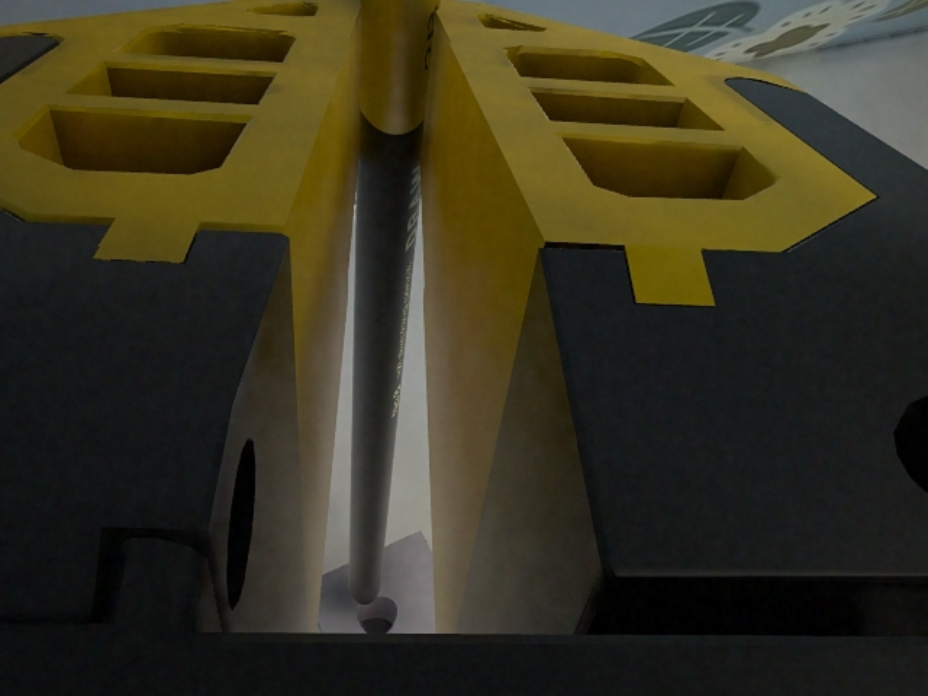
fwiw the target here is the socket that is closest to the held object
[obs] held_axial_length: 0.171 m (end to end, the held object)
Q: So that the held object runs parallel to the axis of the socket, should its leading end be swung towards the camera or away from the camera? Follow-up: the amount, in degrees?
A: 0°
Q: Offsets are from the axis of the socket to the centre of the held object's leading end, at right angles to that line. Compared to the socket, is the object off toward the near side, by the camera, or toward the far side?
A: Toward the far side, 4 mm.
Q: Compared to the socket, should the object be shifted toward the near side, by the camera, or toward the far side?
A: Toward the near side, 4 mm.
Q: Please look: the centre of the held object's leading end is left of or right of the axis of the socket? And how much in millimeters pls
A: 3 mm left
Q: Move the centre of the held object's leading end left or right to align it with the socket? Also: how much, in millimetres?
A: 3 mm right
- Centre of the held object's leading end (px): (364, 588)
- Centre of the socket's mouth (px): (376, 615)
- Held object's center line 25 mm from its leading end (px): (367, 548)
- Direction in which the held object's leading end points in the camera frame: [-0.10, 0.53, 0.84]
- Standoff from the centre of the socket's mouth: 5 mm
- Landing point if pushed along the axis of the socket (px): (364, 595)
